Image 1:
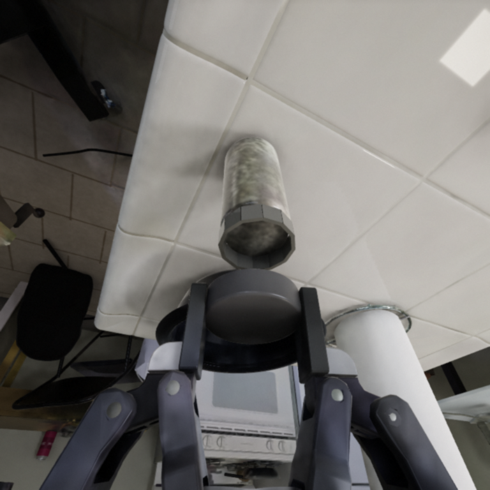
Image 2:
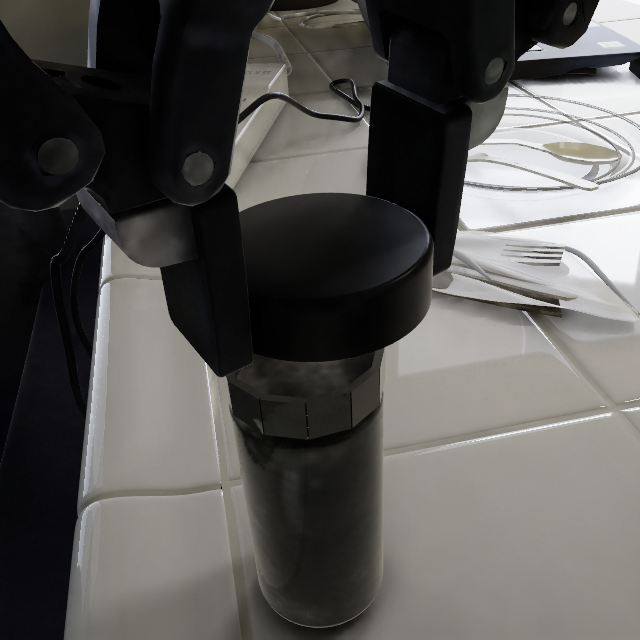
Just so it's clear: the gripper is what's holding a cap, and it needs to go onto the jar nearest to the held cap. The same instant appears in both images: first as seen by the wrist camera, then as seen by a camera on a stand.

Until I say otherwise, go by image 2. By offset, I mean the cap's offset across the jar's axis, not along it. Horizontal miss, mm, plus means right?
5 mm
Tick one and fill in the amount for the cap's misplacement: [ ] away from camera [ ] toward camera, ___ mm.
Toward camera, 12 mm
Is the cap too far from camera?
No
